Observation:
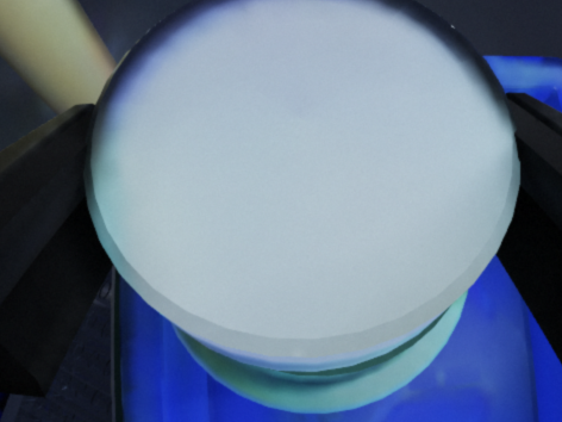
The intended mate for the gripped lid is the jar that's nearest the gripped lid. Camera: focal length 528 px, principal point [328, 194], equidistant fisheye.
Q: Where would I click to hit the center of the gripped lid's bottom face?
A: [302, 179]

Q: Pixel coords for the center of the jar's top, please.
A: [317, 208]

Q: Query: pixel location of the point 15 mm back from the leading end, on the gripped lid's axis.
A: [301, 135]

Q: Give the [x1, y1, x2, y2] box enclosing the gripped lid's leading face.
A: [120, 37, 486, 370]

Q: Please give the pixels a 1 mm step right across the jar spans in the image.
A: 5.4

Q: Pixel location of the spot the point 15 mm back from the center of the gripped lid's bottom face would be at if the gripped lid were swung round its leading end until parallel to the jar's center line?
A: [301, 145]

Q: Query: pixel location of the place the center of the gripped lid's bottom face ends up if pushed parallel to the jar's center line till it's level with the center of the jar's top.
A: [302, 189]

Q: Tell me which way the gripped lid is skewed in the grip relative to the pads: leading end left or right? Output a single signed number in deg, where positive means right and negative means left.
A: 0

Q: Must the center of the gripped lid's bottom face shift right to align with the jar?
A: yes

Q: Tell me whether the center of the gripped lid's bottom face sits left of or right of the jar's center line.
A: left

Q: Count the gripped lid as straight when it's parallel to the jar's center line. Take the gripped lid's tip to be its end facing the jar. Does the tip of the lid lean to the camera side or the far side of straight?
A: It leans to the camera side, by 7°.

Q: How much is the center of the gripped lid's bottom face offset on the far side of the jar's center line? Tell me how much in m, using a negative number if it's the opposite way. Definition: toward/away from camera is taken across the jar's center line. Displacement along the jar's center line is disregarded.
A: +0.0037

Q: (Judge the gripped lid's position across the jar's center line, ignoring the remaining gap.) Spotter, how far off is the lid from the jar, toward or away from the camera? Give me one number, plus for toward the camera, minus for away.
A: -3.7 mm
